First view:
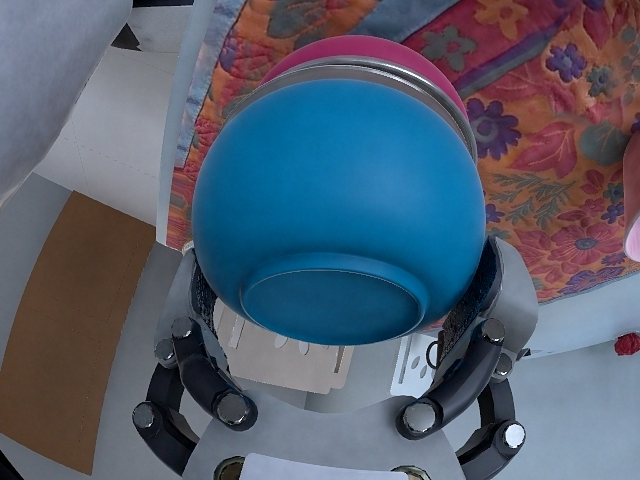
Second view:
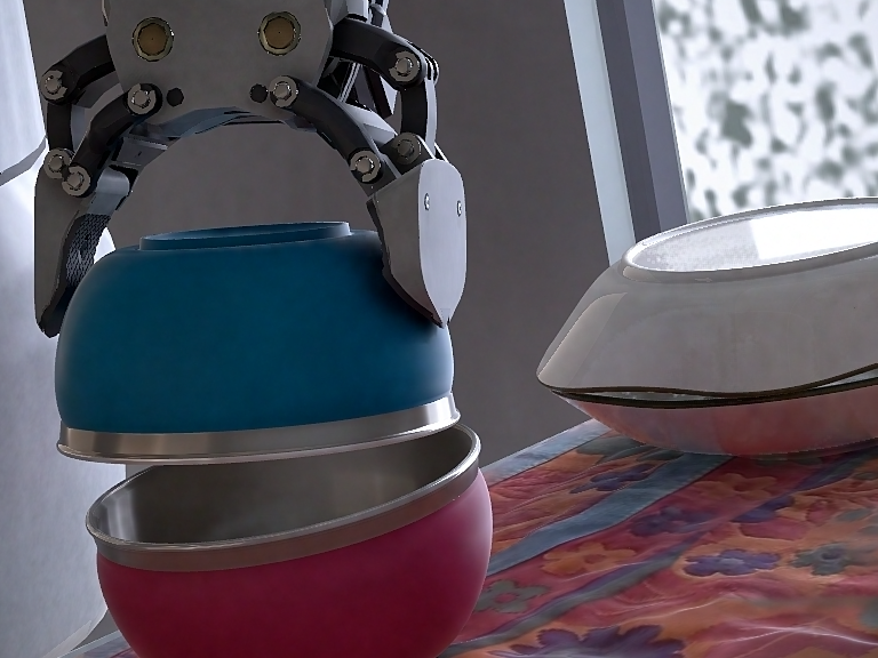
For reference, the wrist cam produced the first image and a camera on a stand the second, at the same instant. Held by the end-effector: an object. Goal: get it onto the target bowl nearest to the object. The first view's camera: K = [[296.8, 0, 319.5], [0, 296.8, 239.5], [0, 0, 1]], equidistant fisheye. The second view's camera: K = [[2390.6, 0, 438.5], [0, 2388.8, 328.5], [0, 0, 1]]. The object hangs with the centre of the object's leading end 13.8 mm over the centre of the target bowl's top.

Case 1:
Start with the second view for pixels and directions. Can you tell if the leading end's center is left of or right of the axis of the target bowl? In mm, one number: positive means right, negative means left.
-4

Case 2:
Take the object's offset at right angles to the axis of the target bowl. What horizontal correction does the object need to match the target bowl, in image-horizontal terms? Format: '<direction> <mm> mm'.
right 4 mm

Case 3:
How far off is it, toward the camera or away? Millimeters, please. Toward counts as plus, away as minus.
-3 mm

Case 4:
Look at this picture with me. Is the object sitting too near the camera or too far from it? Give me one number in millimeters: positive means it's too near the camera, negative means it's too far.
-3 mm

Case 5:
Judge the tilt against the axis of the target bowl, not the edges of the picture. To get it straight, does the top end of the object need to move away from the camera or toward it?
Toward
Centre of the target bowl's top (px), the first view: (353, 173)
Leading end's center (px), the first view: (340, 192)
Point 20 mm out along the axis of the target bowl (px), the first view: (349, 205)
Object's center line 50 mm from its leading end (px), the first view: (333, 287)
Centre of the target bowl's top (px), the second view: (282, 475)
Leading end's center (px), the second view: (259, 432)
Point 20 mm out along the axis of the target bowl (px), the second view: (269, 412)
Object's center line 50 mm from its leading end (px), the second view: (247, 269)
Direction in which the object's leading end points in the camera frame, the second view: [0.07, 0.99, 0.09]
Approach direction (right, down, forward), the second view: [0.18, 0.96, 0.22]
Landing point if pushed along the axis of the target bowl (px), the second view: (268, 475)
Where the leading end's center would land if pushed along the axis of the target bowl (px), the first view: (343, 171)
